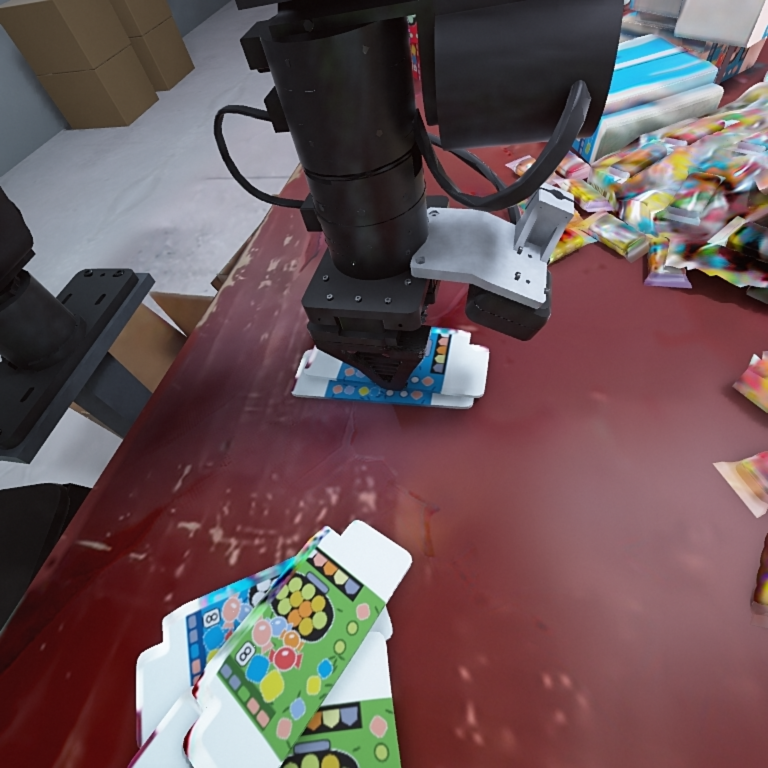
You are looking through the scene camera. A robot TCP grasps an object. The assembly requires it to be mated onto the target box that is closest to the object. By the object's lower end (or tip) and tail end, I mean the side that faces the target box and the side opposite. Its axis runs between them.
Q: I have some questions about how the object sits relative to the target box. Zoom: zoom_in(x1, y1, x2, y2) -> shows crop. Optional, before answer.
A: zoom_in(250, 170, 640, 560)
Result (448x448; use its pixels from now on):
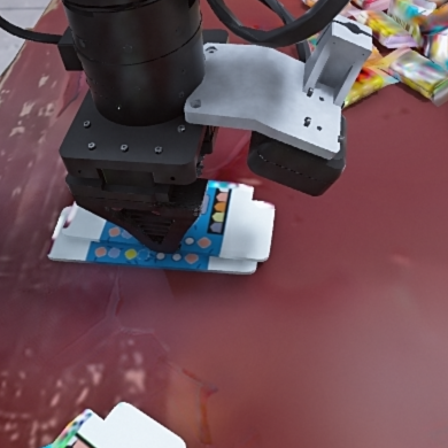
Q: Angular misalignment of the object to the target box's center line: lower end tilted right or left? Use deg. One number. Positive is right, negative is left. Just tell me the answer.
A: 0
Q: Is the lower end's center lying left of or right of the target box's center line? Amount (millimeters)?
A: right, 12.1 mm
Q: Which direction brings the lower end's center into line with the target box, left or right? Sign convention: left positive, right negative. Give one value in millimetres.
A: 12.1
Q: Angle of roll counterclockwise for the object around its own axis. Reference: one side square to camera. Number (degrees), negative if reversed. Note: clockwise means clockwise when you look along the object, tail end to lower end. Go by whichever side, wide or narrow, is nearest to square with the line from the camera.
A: -22
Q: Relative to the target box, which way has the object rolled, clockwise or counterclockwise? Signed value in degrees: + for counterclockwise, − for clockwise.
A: -4
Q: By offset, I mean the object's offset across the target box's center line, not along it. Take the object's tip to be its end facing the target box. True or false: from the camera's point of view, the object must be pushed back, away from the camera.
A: False
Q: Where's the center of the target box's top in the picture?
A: (153, 227)
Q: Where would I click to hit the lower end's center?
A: (169, 213)
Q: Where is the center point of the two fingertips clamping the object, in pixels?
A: (174, 214)
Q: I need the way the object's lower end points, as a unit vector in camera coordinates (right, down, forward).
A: [0.15, 0.58, 0.80]
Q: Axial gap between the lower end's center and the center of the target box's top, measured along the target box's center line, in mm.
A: 1.0 mm
